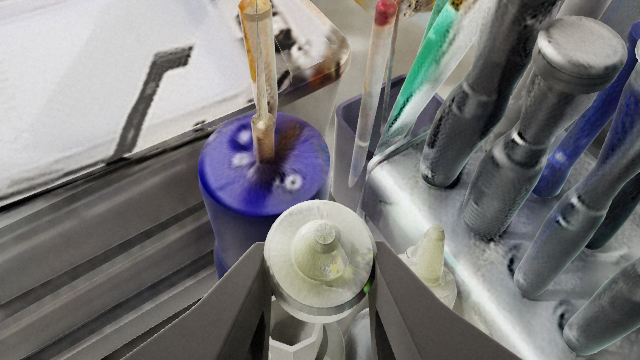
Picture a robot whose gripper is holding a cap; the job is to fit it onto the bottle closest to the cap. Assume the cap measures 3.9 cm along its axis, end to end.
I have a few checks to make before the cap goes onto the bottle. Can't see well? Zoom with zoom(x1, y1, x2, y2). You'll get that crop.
zoom(160, 20, 500, 360)
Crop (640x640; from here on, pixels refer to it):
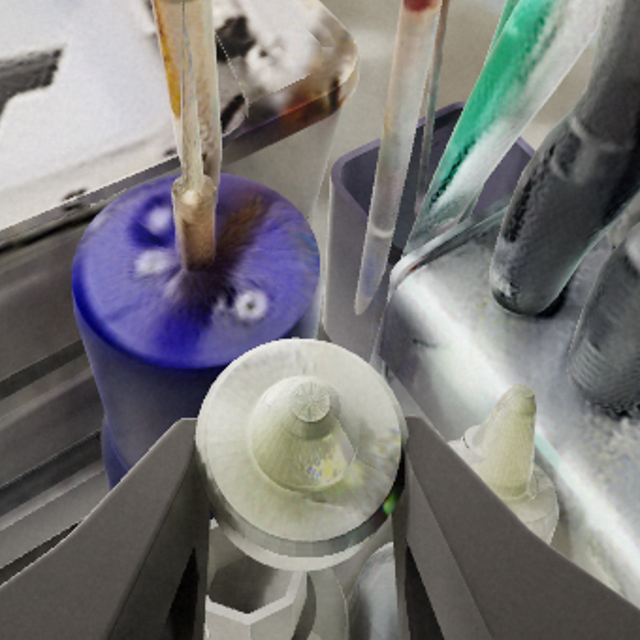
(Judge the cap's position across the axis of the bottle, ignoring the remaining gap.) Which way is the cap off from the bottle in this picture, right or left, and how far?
Right, 7.3 mm
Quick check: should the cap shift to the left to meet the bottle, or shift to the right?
It should shift to the left.
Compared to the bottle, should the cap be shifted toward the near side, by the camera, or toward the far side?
Toward the far side, 1.0 mm.
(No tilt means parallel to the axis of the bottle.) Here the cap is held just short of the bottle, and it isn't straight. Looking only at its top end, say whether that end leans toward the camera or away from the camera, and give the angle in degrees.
Toward the camera, 13.9°
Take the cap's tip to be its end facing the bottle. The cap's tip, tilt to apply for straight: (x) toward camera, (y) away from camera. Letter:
x
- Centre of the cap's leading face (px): (296, 476)
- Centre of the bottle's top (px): (245, 563)
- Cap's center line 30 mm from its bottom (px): (299, 419)
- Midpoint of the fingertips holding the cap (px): (301, 459)
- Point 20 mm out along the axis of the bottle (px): (240, 511)
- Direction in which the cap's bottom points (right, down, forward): [-0.01, 0.34, 0.94]
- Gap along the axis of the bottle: 32.6 mm
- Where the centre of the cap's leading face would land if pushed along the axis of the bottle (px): (295, 567)
